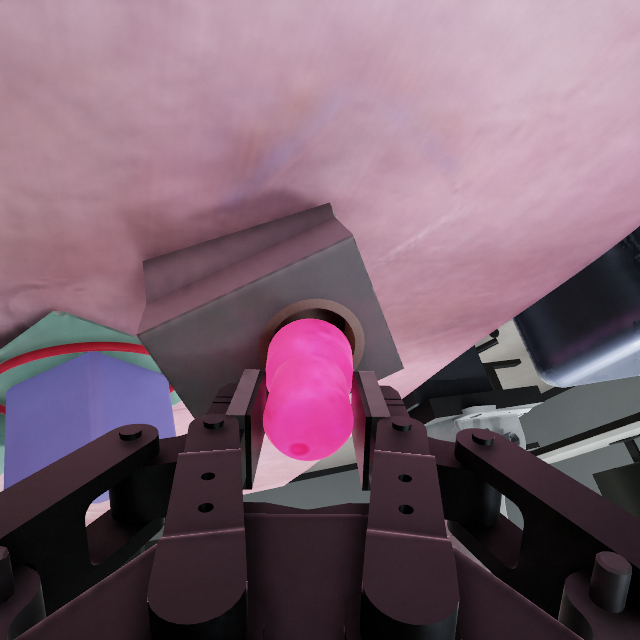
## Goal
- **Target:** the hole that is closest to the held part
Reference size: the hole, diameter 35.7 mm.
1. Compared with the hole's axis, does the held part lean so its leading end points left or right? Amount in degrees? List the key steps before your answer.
Leading end at (310, 354)
30 mm back along its center line: (308, 397)
If it were straight, that would be at (325, 396)
The difference has a component of 16.0 px left
At about 2.96 px/mm, that's 16.0 / 2.96 = 5.4 mm
Its tail end leans asin(5.4 / 30) = 10° that way, so its leading end points right
Answer: Right, 10 degrees
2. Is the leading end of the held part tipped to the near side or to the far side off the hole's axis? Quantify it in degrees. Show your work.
Leading end at (310, 354)
30 mm back along its center line: (308, 397)
If it were straight, that would be at (325, 396)
The difference has a component of 4.8 px to the near side
At about 2.42 px/mm, that's 4.8 / 2.42 = 2.0 mm
Its tail end leans asin(2.0 / 30) = 4° that way, so its leading end points to the far side
Answer: Far side, 4 degrees
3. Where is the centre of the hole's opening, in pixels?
(312, 348)
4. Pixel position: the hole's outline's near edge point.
(298, 311)
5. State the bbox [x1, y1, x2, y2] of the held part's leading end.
[268, 317, 350, 389]
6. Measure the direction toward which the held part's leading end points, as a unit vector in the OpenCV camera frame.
[-0.01, -0.42, 0.91]
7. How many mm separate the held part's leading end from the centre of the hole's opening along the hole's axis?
4.1 mm
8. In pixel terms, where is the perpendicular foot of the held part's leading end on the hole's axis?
(314, 353)
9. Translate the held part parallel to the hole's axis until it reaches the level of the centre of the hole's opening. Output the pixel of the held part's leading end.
(308, 349)
